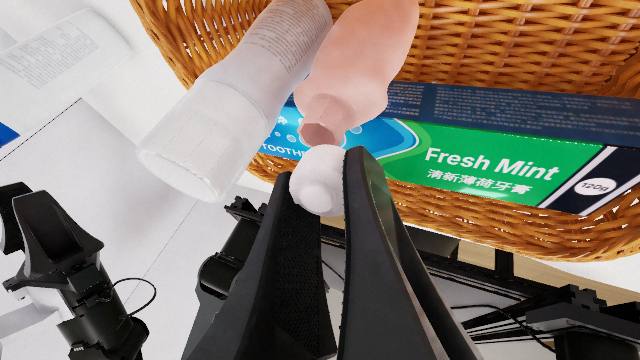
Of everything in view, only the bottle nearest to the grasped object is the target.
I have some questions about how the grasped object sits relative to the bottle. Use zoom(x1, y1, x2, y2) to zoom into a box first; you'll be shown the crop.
zoom(260, 80, 430, 250)
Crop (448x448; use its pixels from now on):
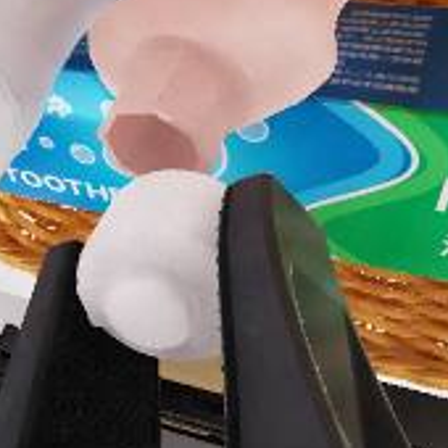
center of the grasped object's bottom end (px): (186, 238)
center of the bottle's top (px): (153, 151)
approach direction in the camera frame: [0.36, -0.80, 0.48]
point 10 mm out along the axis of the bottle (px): (131, 196)
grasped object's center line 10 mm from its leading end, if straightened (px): (163, 291)
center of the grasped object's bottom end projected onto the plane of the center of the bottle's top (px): (213, 175)

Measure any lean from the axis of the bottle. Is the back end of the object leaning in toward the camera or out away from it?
toward

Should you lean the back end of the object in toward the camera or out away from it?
away
